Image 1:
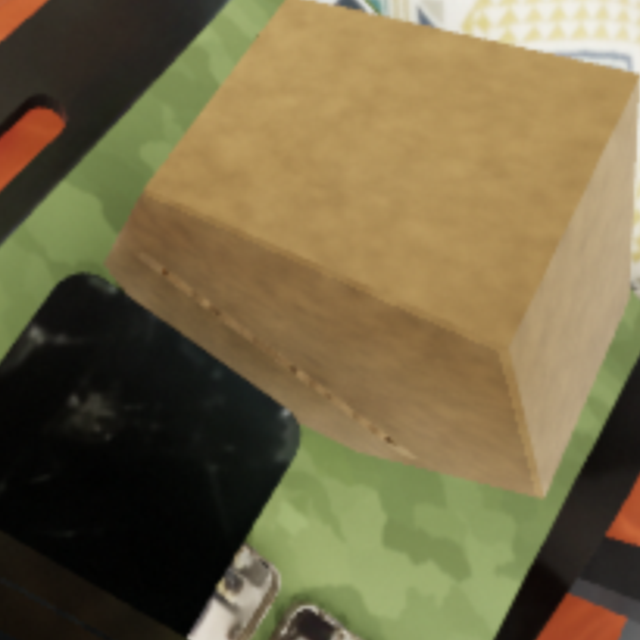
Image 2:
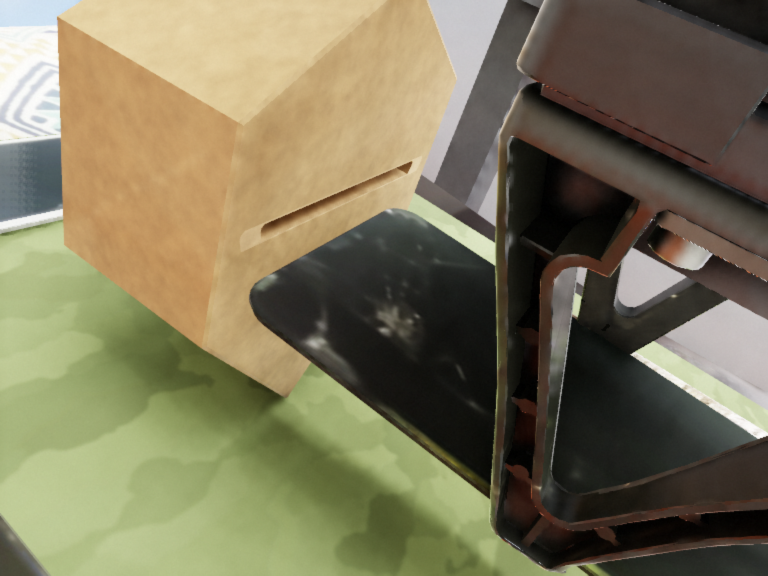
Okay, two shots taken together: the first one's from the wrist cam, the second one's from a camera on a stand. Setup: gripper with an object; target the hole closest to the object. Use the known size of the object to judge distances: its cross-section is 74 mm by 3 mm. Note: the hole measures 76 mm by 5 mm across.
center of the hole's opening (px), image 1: (282, 361)
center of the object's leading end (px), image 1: (198, 346)
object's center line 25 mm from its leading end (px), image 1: (143, 431)
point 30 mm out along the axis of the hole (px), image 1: (220, 465)
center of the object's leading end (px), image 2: (331, 242)
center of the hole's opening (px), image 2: (349, 194)
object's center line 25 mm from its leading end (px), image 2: (408, 296)
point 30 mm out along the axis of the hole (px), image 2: (437, 246)
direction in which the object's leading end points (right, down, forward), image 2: [-0.80, -0.56, 0.22]
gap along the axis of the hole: 8.5 mm
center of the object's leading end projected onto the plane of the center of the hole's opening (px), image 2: (305, 226)
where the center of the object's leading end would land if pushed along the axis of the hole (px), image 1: (216, 318)
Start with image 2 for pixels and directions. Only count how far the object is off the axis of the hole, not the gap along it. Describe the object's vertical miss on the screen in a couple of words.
Too far down
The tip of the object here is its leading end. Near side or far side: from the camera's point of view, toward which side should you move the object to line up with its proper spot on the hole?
Far side
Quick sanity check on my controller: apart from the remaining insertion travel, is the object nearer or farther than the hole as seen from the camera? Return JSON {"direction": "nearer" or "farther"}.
{"direction": "nearer"}
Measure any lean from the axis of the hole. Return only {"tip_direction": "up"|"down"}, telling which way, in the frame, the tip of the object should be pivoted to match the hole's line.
{"tip_direction": "down"}
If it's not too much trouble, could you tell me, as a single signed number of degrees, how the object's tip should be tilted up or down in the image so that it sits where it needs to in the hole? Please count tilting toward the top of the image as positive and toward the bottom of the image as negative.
-3°
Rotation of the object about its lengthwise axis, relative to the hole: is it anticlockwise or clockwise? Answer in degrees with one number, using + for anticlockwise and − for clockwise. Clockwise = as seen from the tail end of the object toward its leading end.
0
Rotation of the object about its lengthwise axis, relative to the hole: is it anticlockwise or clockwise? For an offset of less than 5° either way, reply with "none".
none
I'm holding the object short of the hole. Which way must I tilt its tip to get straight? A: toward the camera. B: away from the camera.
B
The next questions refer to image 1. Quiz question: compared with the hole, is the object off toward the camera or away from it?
Toward it
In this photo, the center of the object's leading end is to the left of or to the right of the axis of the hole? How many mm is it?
left, 19.5 mm
